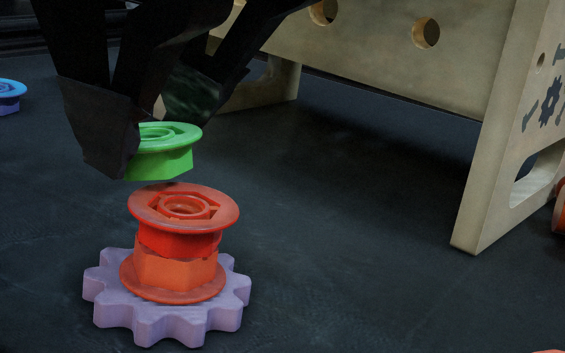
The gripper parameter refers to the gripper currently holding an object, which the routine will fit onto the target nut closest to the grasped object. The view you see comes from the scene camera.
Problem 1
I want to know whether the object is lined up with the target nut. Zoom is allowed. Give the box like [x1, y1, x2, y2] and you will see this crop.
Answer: [0, 23, 330, 353]
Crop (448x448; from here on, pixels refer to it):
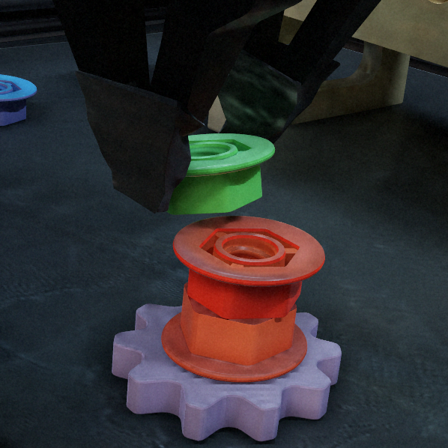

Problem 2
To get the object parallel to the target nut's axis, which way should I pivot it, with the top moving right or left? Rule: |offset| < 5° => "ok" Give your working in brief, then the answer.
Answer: Lower end at (207, 199)
10 mm back along its center line: (204, 159)
If it were straight, that would be at (211, 161)
The difference has a component of 7.5 px left
At about 4.19 px/mm, that's 7.5 / 4.19 = 1.8 mm
Its top leans asin(1.8 / 10) = 10° that way, so its lower end points right
Final answer: right

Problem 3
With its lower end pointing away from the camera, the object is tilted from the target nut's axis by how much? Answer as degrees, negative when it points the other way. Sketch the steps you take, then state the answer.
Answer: If it were straight, the object would be seen about 68° from end-on
It's seen about 73° from end-on
Its top leans 73 - 68 = 5° farther from the camera, so its lower end points closer to the camera
Final answer: -5

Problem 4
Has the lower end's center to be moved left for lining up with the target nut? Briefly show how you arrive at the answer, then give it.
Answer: Lower end at (207, 199), target nut at (250, 244)
Gap along the axis ≈ 2.5 mm
Pushed straight on, it lands at (207, 208)
Its miss has a component of 46.9 px left
Scale that way ≈ 4.24 px/mm
Offset = 46.9 / 4.24 = 11.1 mm
Final answer: no

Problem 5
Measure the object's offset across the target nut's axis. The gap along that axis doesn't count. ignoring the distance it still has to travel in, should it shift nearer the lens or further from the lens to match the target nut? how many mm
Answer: nearer the lens, 18.7 mm

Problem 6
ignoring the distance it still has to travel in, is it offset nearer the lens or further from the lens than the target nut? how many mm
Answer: further from the lens, 18.7 mm

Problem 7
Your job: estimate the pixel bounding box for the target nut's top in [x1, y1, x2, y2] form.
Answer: [173, 214, 325, 279]

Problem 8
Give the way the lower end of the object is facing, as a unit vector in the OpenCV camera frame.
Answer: [0.03, 0.95, 0.31]

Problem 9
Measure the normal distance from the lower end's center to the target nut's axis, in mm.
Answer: 21.8 mm
